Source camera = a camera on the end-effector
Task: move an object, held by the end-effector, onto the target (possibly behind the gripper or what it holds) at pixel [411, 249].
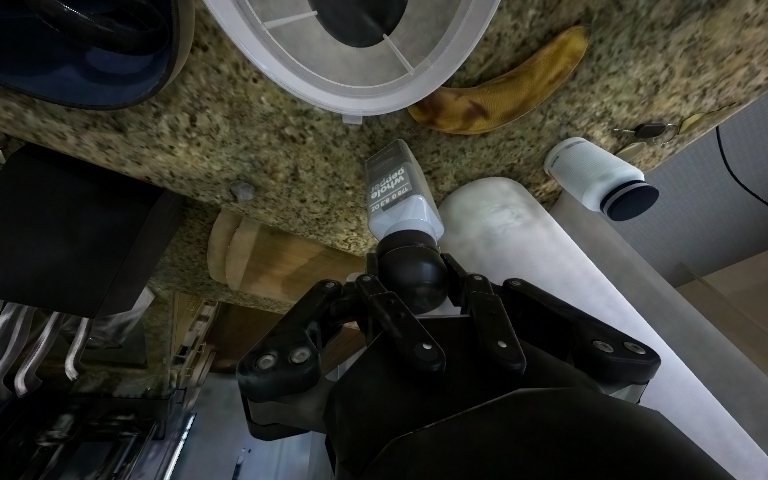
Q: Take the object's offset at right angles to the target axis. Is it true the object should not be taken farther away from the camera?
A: No

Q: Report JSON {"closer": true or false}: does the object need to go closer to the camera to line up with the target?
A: {"closer": false}
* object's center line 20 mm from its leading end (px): (409, 272)
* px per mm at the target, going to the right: 1.3
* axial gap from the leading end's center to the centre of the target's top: 3.6 mm

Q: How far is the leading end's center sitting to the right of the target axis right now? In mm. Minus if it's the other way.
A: -4.5

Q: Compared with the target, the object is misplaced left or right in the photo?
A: Left

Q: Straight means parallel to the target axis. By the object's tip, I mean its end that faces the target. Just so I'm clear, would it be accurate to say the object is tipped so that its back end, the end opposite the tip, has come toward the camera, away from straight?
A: No

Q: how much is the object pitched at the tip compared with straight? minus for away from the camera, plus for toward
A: +2.4°
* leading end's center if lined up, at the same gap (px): (412, 252)

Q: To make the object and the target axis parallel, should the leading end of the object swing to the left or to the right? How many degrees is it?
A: left, 1.5 deg
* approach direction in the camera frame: [-0.08, -0.70, 0.71]
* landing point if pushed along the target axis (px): (405, 247)
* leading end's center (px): (405, 250)
